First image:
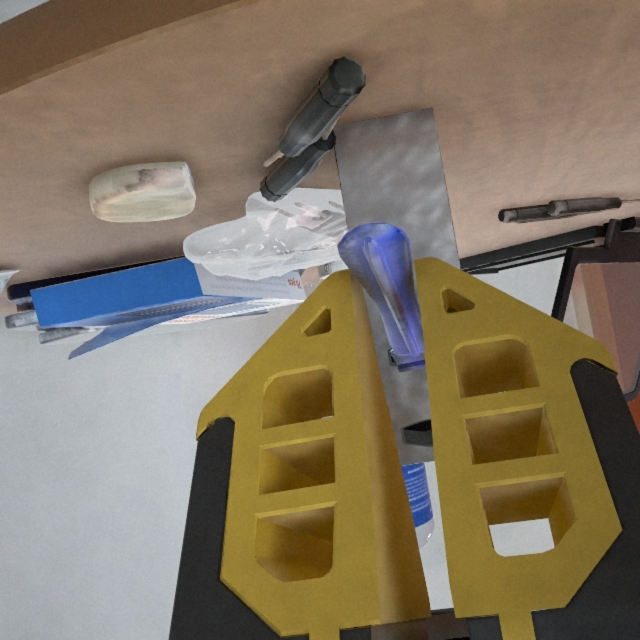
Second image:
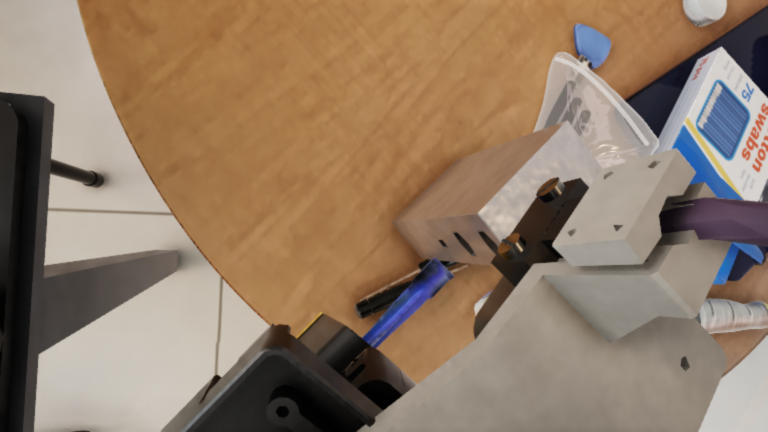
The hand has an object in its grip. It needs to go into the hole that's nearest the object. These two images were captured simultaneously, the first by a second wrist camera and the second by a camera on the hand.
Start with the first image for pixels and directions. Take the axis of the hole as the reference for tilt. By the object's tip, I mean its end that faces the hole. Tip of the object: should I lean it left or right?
Left.
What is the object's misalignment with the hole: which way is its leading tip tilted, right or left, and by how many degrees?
Right, 8 degrees
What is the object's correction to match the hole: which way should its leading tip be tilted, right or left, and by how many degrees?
Left, 8 degrees
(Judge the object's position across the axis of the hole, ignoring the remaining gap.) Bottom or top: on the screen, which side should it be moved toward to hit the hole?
top
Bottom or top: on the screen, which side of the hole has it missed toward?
bottom
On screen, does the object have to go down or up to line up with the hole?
Up
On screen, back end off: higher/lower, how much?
Higher, 15°
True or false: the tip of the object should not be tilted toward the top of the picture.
False
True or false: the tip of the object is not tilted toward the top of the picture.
True
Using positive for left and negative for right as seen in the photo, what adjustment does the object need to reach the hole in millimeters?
+0.7 mm
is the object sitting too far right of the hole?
yes
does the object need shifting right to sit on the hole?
no
